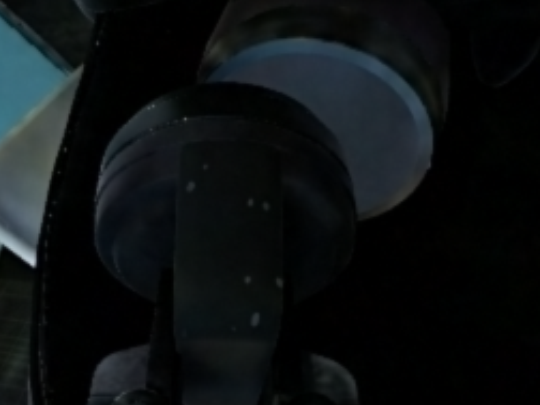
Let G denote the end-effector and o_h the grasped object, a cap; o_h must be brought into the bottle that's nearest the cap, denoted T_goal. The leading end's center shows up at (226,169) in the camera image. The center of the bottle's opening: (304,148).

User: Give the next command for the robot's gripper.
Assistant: Tilt the cap's tail end 14.2 deg to the left, pivoting on its leading end. Shift the cap 22.5 mm to the right and 6.9 mm toward the viewer. Then guide it straight in.
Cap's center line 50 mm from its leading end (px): (223,308)
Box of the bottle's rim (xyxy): [202, 52, 419, 218]
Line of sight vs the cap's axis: 47.7 deg
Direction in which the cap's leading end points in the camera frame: [0.01, -0.82, 0.57]
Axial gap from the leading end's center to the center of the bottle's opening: 12.5 mm
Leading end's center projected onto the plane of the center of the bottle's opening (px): (235,143)
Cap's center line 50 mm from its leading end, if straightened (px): (178,301)
